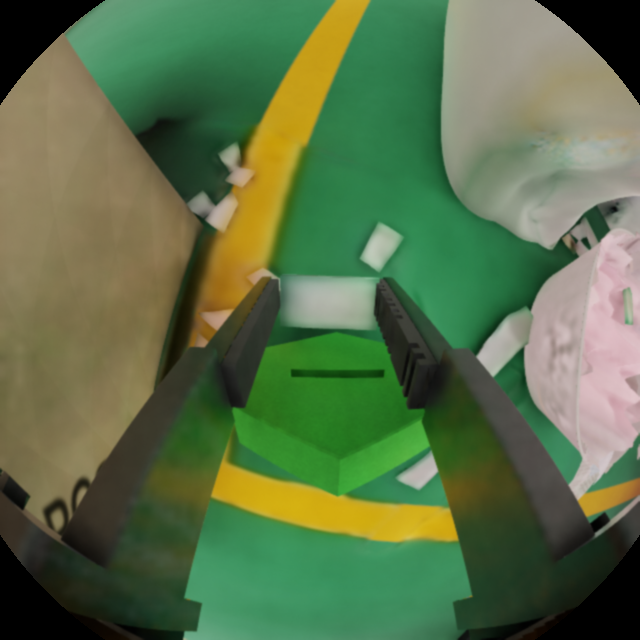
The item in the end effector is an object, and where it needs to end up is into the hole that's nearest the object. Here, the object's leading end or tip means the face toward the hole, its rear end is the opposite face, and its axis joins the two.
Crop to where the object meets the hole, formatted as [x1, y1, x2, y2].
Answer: [250, 250, 450, 450]
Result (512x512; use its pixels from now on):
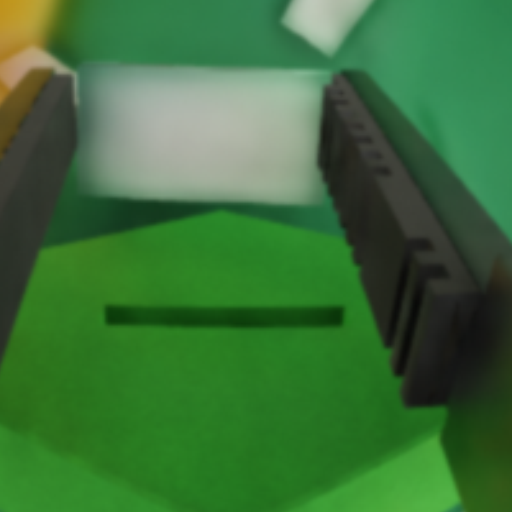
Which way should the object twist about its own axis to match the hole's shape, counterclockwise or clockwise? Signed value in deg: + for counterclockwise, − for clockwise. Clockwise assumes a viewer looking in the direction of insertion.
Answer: 10
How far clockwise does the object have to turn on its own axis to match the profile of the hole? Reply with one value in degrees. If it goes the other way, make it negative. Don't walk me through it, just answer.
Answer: -10
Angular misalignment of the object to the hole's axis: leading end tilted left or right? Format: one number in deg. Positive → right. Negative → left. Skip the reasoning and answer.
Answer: 0
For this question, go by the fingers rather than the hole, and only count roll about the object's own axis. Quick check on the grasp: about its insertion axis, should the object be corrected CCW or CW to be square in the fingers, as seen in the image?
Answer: CCW
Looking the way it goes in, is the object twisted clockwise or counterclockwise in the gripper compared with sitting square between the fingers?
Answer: It's twisted clockwise in the gripper.
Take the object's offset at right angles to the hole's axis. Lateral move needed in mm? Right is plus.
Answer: 4.5 mm
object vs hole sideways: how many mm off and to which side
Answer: 4.5 mm, left
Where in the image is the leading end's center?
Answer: (198, 200)
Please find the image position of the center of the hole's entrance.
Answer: (225, 316)
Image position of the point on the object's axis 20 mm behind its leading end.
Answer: (197, 70)
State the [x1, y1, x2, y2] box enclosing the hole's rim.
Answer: [98, 304, 351, 326]
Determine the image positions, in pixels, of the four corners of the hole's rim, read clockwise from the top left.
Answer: (104, 304), (344, 305), (351, 326), (98, 325)
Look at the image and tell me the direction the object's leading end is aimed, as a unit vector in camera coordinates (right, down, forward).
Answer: [0.01, 0.93, 0.36]
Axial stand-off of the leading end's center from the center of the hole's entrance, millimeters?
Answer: 20.9 mm
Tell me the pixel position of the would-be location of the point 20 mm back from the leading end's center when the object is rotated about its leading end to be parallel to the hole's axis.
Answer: (198, 70)
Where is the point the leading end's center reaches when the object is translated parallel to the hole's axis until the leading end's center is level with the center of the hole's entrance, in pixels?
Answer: (197, 317)
